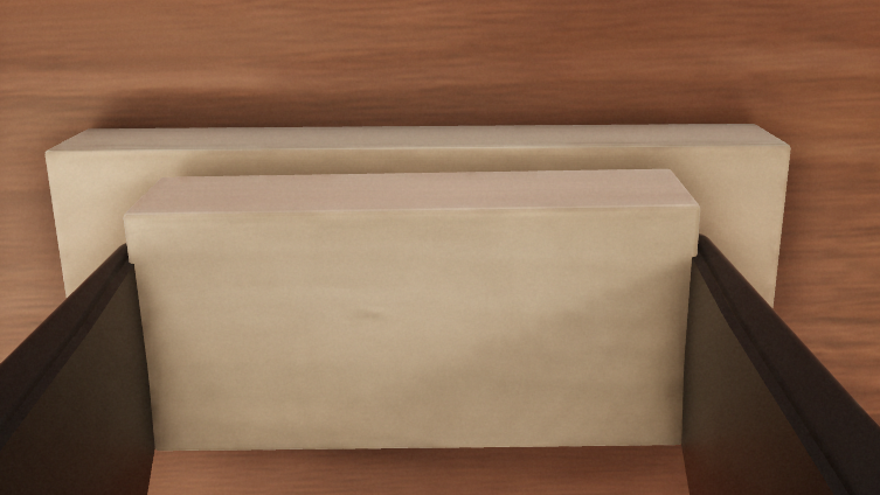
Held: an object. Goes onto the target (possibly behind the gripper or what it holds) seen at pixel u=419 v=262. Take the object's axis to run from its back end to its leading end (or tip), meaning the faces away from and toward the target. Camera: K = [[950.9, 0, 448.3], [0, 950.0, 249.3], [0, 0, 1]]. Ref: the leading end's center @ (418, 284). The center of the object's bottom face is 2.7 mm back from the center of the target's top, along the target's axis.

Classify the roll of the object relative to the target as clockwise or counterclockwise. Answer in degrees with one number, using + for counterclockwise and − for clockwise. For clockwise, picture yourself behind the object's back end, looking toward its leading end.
0
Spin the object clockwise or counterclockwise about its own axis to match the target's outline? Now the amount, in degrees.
0°
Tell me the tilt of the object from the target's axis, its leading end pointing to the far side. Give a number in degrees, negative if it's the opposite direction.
-1
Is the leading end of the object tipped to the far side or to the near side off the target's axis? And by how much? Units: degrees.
near side, 1°
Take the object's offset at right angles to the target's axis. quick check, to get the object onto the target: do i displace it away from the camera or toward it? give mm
toward the camera, 2.0 mm
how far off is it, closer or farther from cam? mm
farther, 2.0 mm
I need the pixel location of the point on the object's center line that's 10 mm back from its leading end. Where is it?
(415, 317)
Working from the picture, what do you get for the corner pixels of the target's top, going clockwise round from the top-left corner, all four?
(39, 148), (794, 141), (770, 367), (73, 373)
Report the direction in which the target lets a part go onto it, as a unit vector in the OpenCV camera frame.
[0.00, -0.32, 0.95]
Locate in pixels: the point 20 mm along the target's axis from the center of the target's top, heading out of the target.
(413, 325)
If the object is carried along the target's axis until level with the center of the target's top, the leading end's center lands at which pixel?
(419, 277)
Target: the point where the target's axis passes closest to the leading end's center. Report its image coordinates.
(418, 269)
